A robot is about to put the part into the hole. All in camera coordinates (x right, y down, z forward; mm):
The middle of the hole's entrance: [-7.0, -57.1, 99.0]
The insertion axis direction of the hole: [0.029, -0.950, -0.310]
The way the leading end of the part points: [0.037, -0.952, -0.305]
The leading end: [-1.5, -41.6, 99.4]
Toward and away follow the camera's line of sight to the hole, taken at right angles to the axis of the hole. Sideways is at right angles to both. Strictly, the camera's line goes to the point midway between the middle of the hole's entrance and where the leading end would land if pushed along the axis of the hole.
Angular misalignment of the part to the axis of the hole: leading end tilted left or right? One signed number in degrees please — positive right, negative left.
1
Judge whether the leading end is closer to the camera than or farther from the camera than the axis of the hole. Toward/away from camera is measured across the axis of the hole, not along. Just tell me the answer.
Closer
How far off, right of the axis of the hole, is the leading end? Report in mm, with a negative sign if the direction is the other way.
5.7
